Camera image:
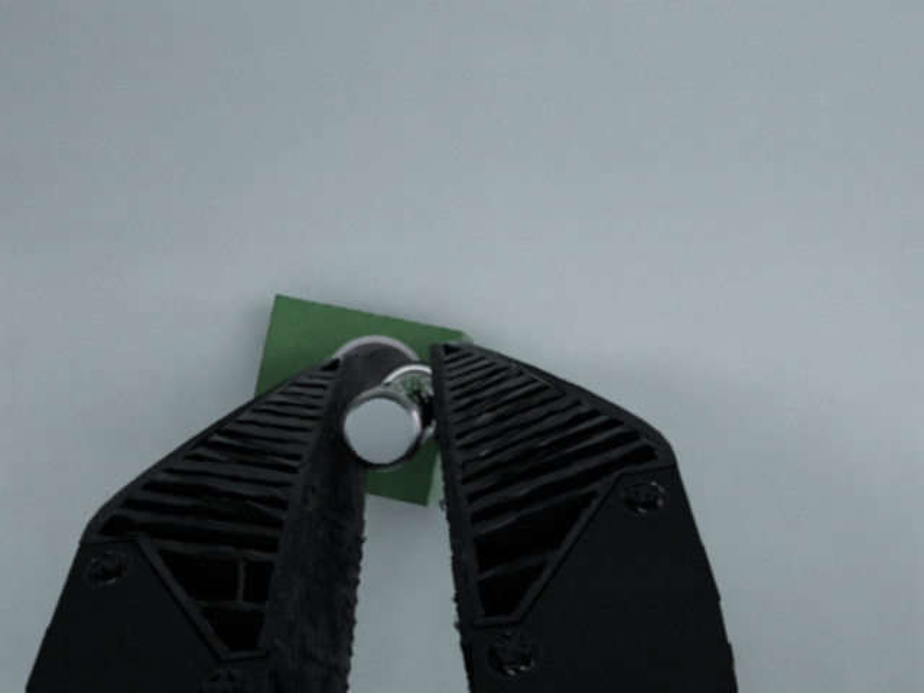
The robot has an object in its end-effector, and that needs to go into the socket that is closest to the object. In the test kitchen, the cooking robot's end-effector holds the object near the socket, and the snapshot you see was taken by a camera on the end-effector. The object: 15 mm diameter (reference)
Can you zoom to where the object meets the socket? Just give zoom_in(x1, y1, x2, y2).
zoom_in(290, 260, 560, 530)
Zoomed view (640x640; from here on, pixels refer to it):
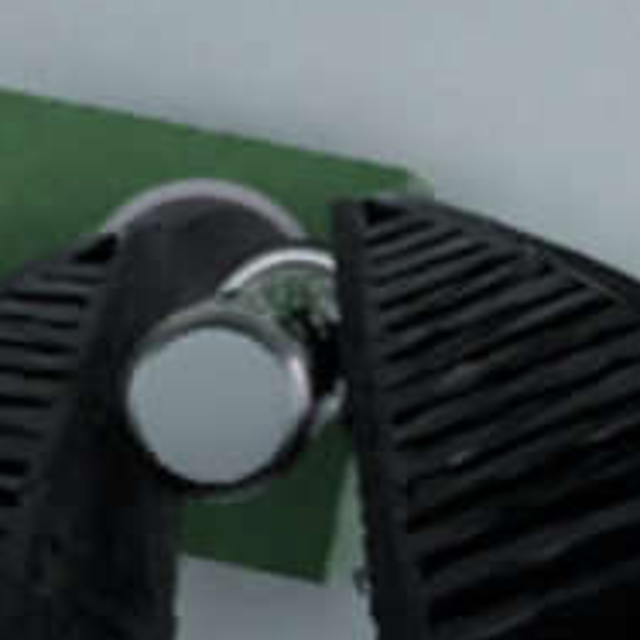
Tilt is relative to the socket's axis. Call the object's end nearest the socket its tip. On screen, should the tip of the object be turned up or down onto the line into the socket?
down
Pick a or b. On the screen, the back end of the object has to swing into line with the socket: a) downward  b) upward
b
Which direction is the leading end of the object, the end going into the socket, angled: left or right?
left
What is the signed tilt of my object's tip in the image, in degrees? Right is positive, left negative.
-3°
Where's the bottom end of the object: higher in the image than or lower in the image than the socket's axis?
Lower
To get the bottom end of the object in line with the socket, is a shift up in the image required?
Yes
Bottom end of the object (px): (299, 333)
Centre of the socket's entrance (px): (199, 310)
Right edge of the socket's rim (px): (313, 310)
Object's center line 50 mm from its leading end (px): (229, 392)
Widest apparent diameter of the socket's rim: 231 px
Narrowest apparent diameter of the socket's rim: 225 px
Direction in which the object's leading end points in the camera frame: [0.03, -0.01, 1.00]
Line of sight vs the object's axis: 6 degrees
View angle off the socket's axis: 10 degrees
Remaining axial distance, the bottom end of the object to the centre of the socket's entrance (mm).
Hard to tell from nearly end-on: roughly 0 to 19 mm. A look from the side would settle it.
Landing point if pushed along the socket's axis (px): (303, 333)
